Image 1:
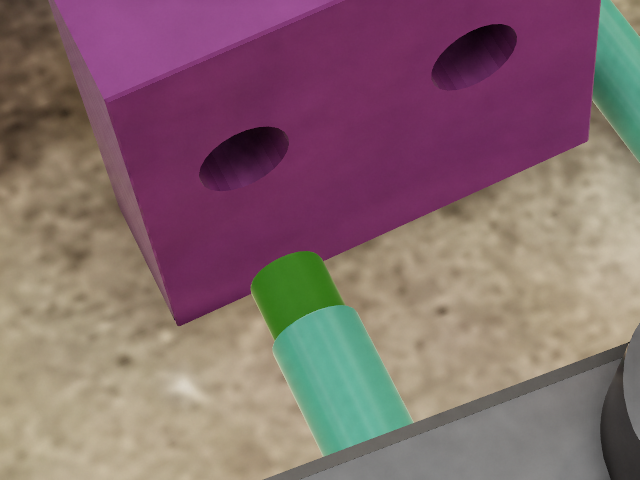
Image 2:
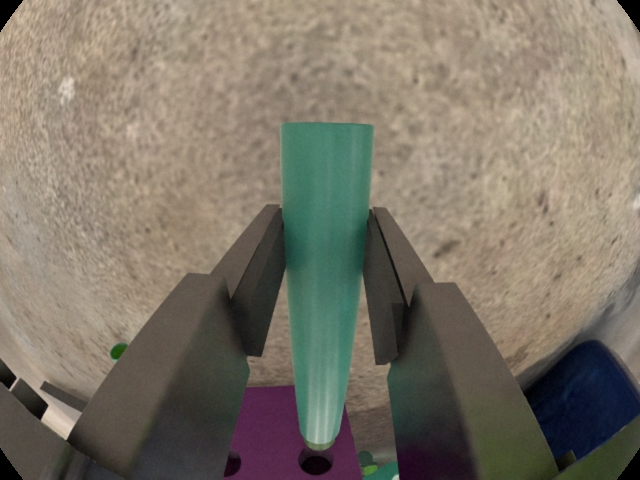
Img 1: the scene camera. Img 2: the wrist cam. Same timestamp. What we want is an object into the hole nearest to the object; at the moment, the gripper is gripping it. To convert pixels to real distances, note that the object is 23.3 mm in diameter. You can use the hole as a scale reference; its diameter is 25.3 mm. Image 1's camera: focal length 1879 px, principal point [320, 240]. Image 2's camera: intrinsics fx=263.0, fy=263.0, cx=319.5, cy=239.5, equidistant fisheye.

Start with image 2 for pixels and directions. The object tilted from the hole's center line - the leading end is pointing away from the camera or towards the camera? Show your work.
If it were straight, the object would be seen about 19° from end-on
It's seen about 22° from end-on
Its tail end leans 22 - 19 = 3° away from the camera, so its leading end points towards the camera
Final answer: towards
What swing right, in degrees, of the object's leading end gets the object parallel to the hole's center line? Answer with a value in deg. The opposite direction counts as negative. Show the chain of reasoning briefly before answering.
Leading end at [319, 437]
50 mm back along its center line: [320, 402]
If it were straight, that would be at [319, 405]
The difference has a component of 1.4 px right
At about 2.05 px/mm, that's 1.4 / 2.05 = 0.7 mm
Its tail end leans asin(0.7 / 50) = 1° that way, so its leading end points left
Final answer: 1
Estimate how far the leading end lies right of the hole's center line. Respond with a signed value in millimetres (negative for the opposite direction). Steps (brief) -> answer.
Leading end at [319, 437], hole at [315, 459]
Gap along the axis ≈ 31.2 mm
Pushed straight in, it lands at [319, 450]
Its miss has a component of 3.7 px right
Scale that way ≈ 1.4 px/mm
Offset = 3.7 / 1.4 = 2.6 mm
Final answer: 2.6
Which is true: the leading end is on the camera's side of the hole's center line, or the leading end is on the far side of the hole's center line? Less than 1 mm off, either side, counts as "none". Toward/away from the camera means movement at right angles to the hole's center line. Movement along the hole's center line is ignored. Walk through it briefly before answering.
Image 2: leading end at [319, 437], hole at [315, 459]
Image 1: leading end at [285, 273], hole at [244, 159]
Let g be the gap along the axis, d the offset away from image 2's camera, and s the offset to the right in image 2
s ≈ 2.7 mm
In image 2 it looks 15.3 mm out along the axis: 0.25 g + 0.97 d - 0.02 s = 15.3
In image 1 it looks 30.3 mm out along the axis: 0.86 g + 0.5 d - 0.13 s = 30.3
Solving: g = 31.1 mm, d = 7.8 mm
Final answer: far side
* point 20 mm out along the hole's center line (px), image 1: [276, 219]
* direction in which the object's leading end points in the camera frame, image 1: [-0.41, -0.80, 0.44]
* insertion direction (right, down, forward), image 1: [-0.43, -0.78, 0.47]
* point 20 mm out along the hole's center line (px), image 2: [315, 452]
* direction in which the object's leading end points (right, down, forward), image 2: [-0.01, 0.90, 0.43]
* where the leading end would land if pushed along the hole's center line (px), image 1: [235, 179]
